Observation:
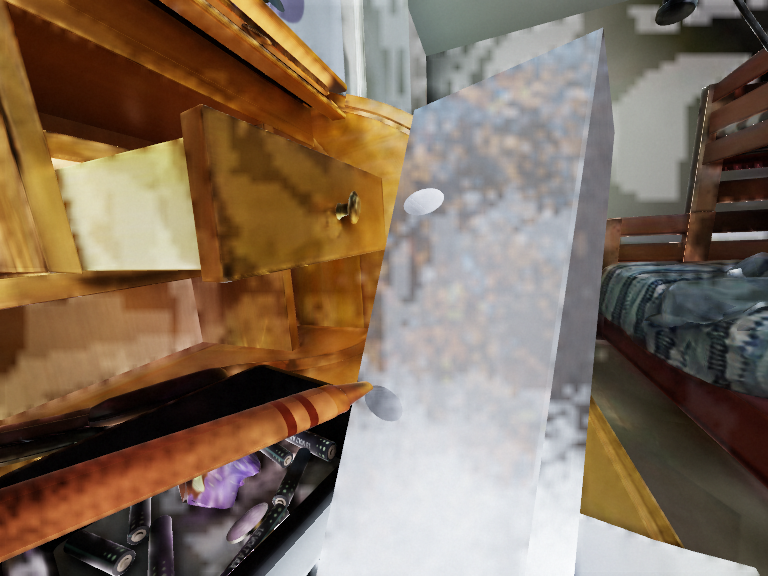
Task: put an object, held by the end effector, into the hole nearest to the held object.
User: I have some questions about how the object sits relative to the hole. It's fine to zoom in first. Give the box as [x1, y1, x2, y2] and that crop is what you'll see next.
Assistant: [180, 240, 440, 500]
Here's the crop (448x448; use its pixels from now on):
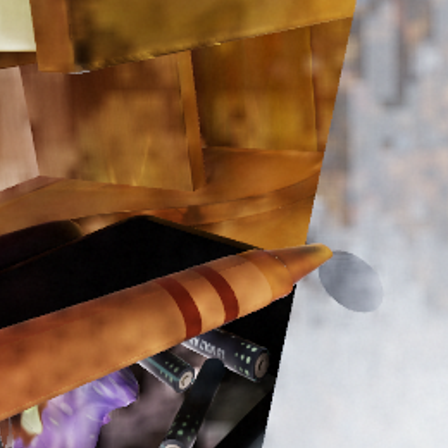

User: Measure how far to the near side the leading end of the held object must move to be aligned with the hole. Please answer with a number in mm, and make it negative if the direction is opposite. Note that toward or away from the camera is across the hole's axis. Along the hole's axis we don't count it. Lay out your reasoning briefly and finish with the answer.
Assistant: Leading end at [324, 250], hole at [348, 280]
Gap along the axis ≈ 3.4 mm
Pushed straight in, it lands at [339, 249]
Its miss has a component of 6.6 px to the far side
Scale that way ≈ 4.63 px/mm
Offset = 6.6 / 4.63 = 1.4 mm
Answer: 1.4

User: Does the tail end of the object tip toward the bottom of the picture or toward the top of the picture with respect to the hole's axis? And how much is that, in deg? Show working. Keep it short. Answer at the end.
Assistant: Leading end at [324, 250]
30 mm back along its center line: [130, 322]
If it were straight, that would be at [139, 261]
The difference has a component of 61.5 px toward the bottom of the picture
At about 9.61 px/mm, that's 61.5 / 9.61 = 6.4 mm
Its tail end leans asin(6.4 / 30) = 12° that way, so its leading end points toward the top of the picture
Answer: Down, 12°

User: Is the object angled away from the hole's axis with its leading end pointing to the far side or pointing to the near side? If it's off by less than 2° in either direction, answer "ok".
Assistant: Near side

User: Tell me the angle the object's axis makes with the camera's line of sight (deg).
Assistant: 51°

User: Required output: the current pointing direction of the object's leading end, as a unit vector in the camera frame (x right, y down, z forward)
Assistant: [0.70, -0.02, 0.72]

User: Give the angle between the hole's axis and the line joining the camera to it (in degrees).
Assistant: 42°
